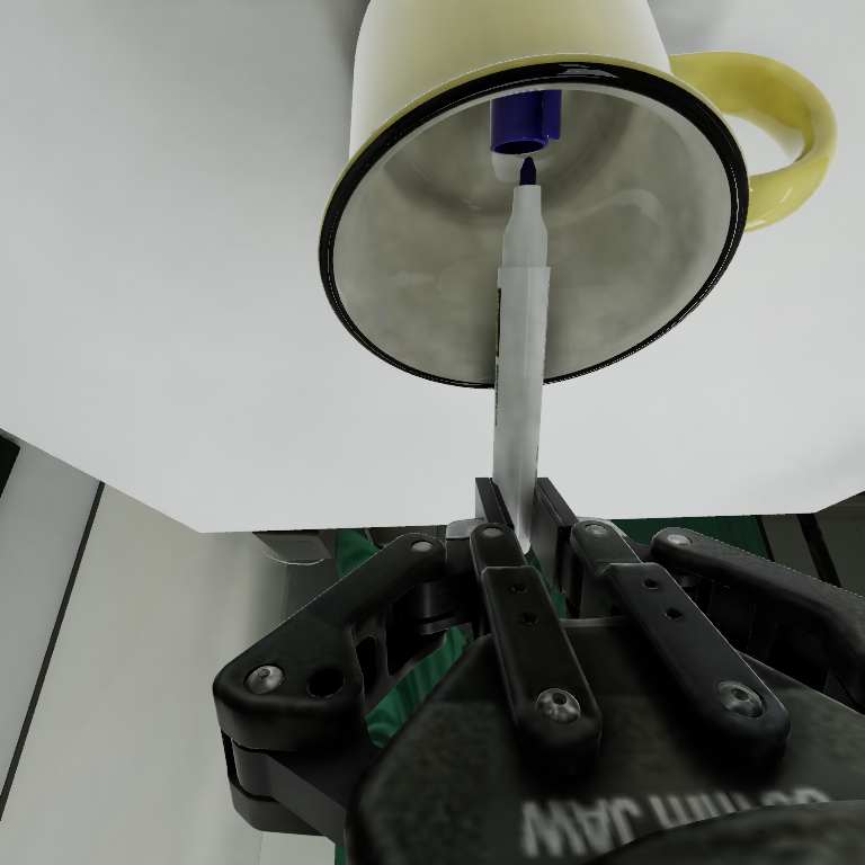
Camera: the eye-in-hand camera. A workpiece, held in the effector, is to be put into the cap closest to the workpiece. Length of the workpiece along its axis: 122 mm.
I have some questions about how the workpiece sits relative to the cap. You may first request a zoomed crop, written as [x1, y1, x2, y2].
[460, 130, 600, 270]
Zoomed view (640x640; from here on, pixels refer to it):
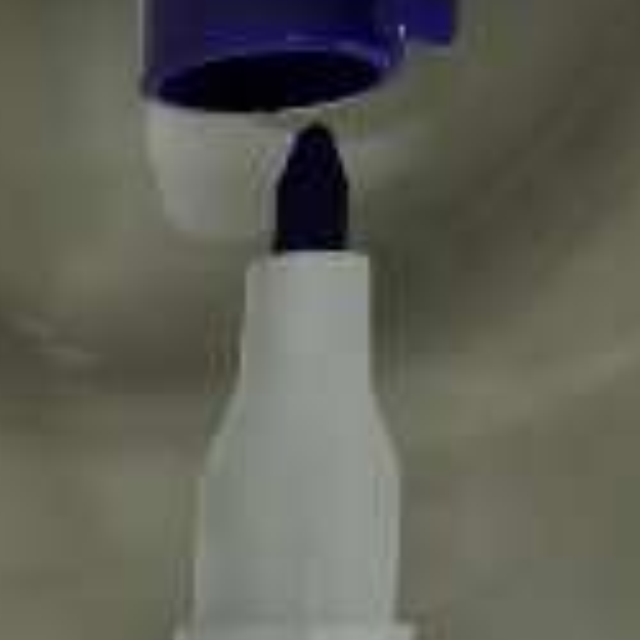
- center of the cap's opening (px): [269, 82]
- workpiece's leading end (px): [315, 122]
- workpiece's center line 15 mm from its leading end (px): [303, 396]
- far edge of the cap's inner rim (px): [269, 111]
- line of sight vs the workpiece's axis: 79°
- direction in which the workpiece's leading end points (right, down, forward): [-0.01, -0.95, -0.32]
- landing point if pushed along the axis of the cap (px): [316, 78]
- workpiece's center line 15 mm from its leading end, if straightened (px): [306, 395]
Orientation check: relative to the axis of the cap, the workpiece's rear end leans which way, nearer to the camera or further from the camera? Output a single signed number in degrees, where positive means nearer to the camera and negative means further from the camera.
-1
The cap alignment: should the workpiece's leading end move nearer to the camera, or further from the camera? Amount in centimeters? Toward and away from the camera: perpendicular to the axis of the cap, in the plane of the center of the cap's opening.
0.02 cm further
